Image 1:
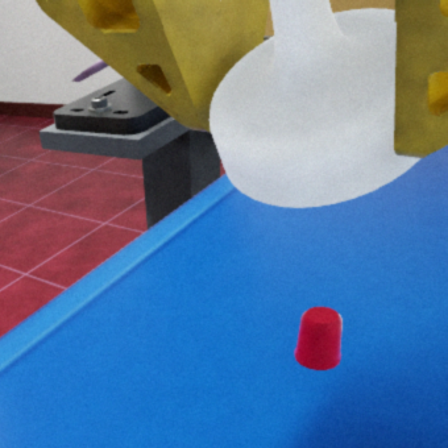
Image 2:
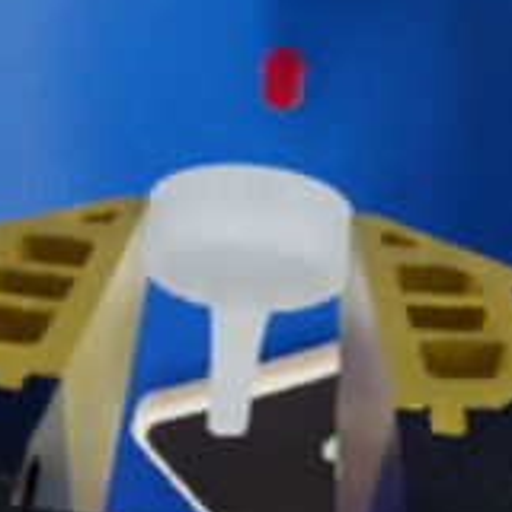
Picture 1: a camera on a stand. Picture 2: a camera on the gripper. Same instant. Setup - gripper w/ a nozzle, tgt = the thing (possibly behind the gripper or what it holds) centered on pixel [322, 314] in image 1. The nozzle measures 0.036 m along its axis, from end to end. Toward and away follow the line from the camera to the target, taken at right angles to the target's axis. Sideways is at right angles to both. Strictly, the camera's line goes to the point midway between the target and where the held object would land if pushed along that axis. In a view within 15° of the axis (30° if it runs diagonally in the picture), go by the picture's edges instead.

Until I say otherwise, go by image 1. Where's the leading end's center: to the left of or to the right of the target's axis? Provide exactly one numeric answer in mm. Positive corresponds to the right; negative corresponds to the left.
-3
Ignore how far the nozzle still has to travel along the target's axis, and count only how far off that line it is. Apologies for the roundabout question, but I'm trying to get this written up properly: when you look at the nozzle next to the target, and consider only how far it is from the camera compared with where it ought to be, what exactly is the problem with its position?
It's too far from the camera
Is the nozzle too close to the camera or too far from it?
Too far
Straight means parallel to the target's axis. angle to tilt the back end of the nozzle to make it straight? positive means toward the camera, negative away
-24°
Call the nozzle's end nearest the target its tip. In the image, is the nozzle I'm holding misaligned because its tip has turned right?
Yes
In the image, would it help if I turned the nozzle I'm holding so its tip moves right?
No
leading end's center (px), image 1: (323, 132)
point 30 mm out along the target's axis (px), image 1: (338, 165)
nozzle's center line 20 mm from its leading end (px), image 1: (303, 26)
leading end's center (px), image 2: (250, 211)
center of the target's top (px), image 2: (280, 96)
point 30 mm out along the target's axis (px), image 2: (272, 195)
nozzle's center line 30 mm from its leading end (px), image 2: (230, 393)
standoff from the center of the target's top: 35 mm
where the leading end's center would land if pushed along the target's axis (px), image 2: (263, 93)
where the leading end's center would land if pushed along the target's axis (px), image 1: (307, 309)
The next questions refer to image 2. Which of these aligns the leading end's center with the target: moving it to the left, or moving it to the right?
right
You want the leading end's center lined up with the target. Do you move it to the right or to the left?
right
